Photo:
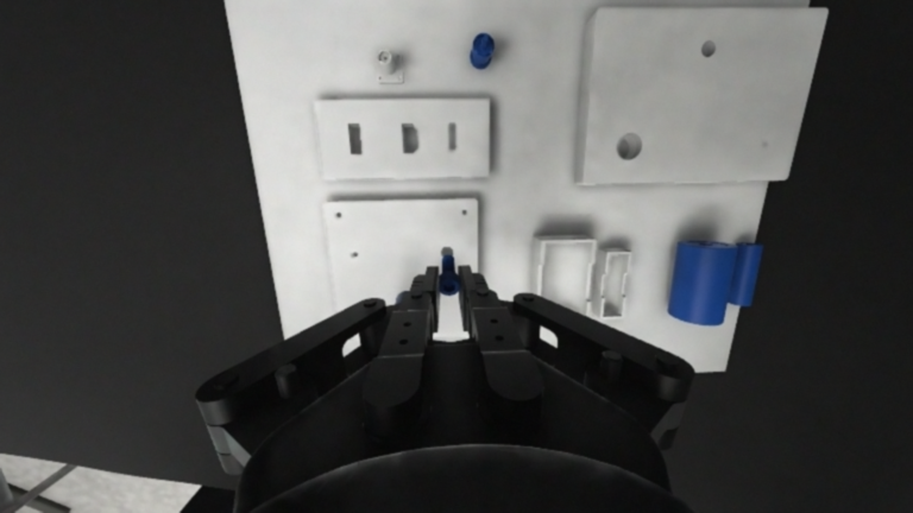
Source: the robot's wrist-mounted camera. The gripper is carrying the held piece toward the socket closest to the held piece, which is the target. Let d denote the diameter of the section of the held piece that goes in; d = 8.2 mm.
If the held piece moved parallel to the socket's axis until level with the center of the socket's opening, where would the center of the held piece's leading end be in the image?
(447,252)
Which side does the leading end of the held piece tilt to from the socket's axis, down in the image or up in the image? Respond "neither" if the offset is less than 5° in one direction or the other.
up
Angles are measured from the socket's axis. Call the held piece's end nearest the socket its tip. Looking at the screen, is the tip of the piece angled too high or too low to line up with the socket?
Too high
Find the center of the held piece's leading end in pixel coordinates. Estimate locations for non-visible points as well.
(448,259)
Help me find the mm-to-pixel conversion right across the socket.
1.3
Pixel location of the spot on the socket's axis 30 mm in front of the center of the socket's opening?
(447,262)
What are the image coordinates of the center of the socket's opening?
(447,252)
